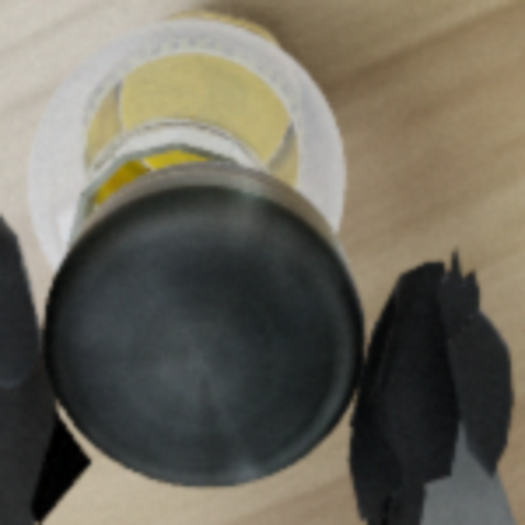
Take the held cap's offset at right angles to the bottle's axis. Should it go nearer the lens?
Yes

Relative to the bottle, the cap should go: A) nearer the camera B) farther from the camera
A

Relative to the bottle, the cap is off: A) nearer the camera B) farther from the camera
B

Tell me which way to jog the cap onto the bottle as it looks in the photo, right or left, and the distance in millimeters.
Left, 6 millimeters

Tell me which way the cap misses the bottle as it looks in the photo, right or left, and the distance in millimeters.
Right, 6 millimeters
